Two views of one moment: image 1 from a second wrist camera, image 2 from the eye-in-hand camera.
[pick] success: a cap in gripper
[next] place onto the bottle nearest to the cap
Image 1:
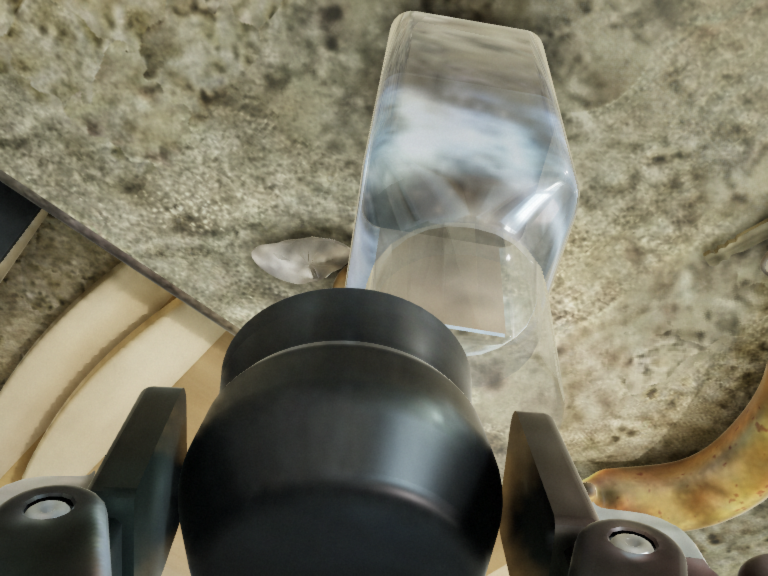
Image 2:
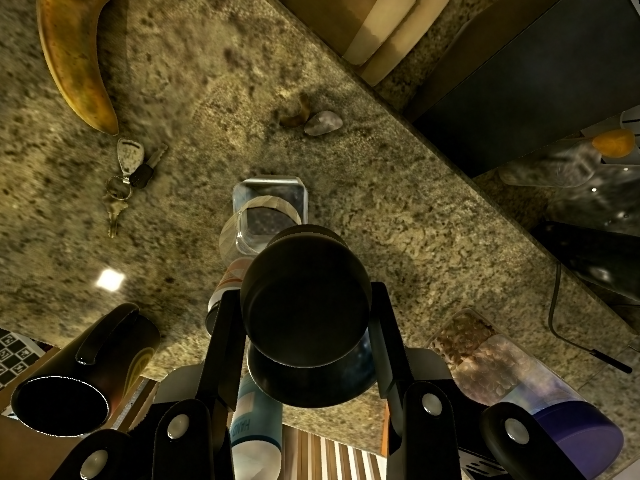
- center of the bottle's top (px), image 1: (455, 416)
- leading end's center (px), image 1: (346, 387)
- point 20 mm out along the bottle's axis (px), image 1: (455, 493)
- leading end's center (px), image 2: (307, 268)
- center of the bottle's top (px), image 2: (262, 248)
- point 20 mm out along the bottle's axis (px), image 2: (257, 264)
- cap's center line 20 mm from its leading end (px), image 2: (307, 288)
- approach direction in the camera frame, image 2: [-0.12, -0.32, 0.94]
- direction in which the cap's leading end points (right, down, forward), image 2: [-0.05, -0.32, 0.95]
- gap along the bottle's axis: 6 mm
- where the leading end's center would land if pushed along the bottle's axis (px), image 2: (306, 263)
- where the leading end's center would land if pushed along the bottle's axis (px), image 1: (350, 367)
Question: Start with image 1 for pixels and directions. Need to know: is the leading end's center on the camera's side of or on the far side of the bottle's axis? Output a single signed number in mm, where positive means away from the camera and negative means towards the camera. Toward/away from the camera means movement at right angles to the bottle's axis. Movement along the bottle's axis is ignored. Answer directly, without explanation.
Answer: -11
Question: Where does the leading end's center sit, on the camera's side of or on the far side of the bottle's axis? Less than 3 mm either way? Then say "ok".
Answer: camera's side
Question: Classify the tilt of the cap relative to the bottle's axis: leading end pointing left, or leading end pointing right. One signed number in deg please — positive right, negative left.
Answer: -4
